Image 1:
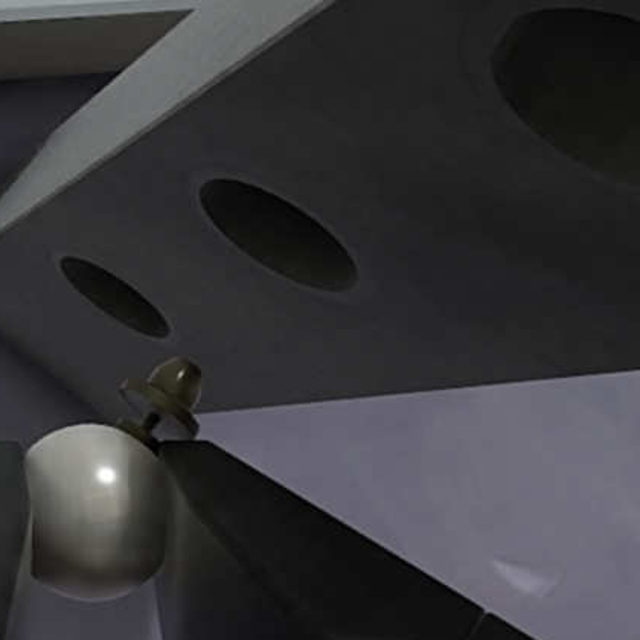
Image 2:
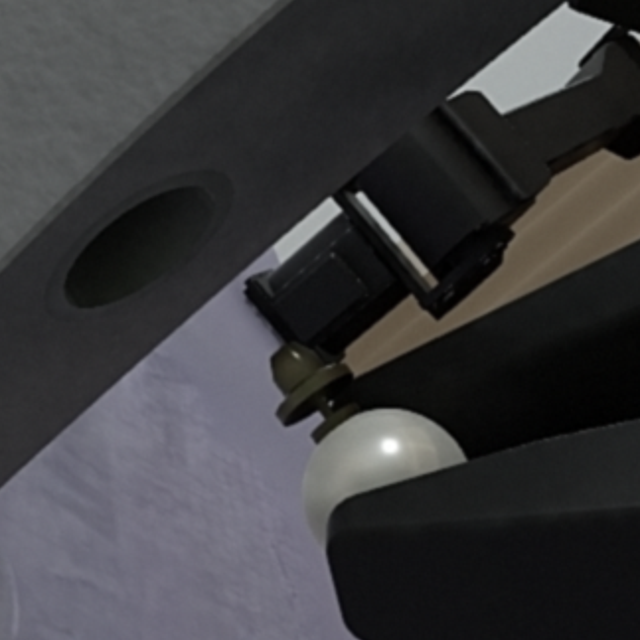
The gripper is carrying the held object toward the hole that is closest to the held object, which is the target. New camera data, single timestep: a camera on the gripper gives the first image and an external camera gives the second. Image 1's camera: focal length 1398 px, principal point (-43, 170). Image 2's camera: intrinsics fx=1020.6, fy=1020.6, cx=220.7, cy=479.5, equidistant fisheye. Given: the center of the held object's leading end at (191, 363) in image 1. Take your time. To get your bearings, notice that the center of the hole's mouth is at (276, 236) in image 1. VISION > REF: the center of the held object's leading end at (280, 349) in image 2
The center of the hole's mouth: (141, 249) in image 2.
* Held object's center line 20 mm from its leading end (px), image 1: (45, 578)
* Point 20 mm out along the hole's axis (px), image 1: (148, 429)
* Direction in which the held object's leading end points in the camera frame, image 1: [0.59, -0.76, 0.28]
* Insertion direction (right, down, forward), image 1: [0.58, -0.76, 0.28]
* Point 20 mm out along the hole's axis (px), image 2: (280, 438)
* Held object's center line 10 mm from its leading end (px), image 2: (357, 452)
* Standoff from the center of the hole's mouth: 1.48 cm
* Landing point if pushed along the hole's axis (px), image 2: (174, 210)
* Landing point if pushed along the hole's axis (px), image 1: (288, 218)
